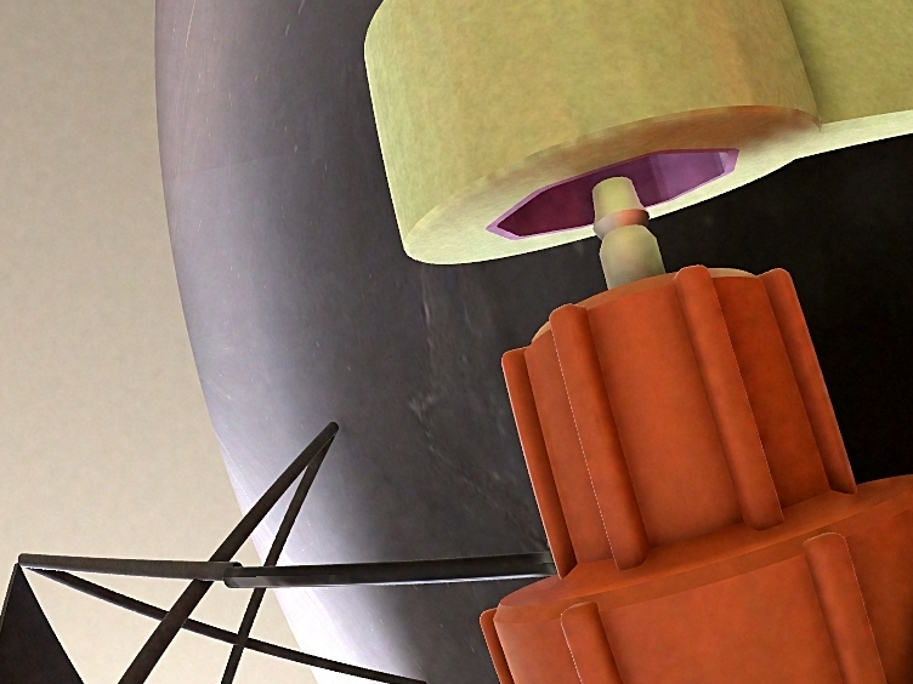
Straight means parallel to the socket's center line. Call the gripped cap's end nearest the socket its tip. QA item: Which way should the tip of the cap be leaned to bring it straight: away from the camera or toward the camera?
The tip should be leaned 14° toward the camera.
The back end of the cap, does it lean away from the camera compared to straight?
No
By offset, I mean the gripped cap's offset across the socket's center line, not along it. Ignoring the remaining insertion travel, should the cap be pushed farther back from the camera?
Yes.
